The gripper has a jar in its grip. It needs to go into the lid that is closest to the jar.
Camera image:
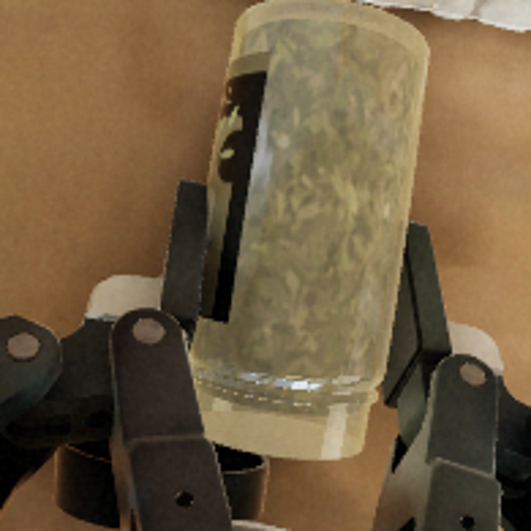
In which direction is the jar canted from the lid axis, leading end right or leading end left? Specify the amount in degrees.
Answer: 1 degree left
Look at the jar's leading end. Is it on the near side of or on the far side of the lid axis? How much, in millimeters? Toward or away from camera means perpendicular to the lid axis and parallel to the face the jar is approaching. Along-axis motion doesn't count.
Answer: Hard to tell from this view: somewhere between 5.0 mm to the near side and 8.0 mm to the far side. I'd look again from closer, or from another side.
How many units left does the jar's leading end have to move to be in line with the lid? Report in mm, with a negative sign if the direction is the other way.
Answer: 22.5
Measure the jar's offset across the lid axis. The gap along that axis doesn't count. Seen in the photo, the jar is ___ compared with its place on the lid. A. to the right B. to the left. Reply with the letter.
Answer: A
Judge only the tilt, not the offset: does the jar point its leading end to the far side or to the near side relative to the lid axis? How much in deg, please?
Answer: 4 degrees to the far side
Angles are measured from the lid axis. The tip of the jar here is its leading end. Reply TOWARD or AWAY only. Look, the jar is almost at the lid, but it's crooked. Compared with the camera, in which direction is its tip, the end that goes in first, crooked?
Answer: AWAY
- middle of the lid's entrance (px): (163, 447)
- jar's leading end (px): (273, 433)
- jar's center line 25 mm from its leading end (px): (290, 315)
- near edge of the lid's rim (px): (151, 469)
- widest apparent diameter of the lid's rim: 202 px
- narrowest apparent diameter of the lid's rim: 39 px
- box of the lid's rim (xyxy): [62, 427, 263, 472]
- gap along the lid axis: 5.9 mm
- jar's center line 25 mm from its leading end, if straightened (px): (287, 314)
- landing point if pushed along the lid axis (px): (270, 460)
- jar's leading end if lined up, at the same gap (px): (166, 420)
